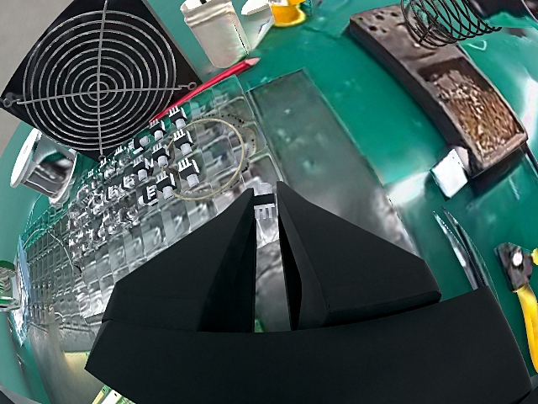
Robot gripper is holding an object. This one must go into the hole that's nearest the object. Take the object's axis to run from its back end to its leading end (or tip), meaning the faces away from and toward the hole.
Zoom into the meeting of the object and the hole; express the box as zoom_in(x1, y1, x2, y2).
zoom_in(230, 160, 330, 260)
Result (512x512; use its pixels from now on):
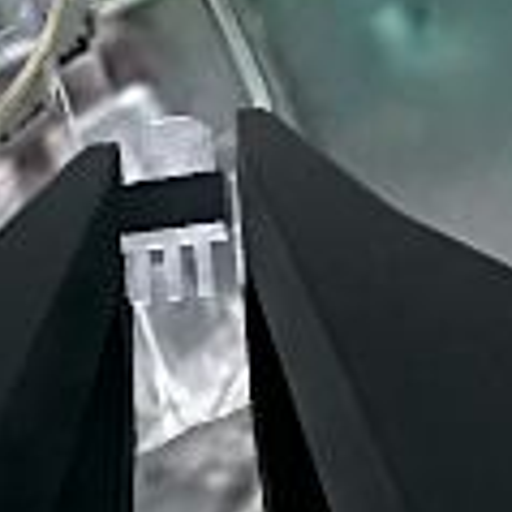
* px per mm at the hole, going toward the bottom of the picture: 10.0
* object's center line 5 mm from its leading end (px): (181, 218)
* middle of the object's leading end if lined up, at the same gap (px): (207, 246)
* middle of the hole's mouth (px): (233, 271)
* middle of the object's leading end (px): (195, 234)
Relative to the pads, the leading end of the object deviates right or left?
right
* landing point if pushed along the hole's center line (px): (222, 261)
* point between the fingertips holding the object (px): (180, 190)
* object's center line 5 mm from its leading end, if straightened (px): (180, 220)
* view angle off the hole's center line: 18.1°
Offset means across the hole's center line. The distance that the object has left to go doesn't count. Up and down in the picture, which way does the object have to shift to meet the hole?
Down
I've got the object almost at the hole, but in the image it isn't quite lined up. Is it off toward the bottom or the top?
top
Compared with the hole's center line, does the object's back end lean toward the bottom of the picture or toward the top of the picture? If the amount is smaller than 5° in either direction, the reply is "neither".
neither
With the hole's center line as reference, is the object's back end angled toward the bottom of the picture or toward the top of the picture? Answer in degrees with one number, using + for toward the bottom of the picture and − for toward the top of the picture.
-1.3
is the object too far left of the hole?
yes
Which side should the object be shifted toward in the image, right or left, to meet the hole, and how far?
Right, 1.1 mm
